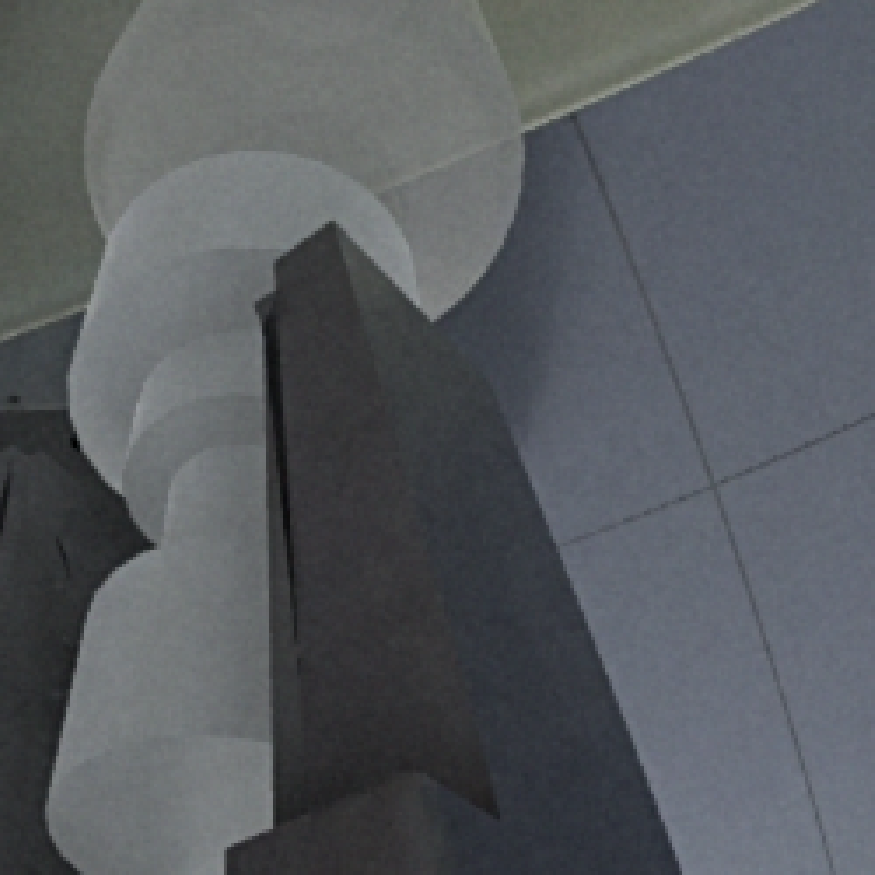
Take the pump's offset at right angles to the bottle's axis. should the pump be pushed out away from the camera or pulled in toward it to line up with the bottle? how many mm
pushed out away from the camera, 2 mm

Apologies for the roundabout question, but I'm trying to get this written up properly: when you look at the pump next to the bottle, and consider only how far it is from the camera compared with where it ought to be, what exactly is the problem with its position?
It's too close to the camera

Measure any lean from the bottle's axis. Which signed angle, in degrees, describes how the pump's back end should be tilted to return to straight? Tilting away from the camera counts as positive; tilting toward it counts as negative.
-4°

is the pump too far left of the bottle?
yes

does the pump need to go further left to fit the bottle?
no

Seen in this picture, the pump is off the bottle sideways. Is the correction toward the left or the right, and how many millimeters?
Toward the right, 3 mm

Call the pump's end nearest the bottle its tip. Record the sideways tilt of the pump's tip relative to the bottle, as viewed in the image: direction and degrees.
Left, 3°

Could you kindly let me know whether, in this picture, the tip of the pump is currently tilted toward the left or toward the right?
The tip is tilted toward the left.
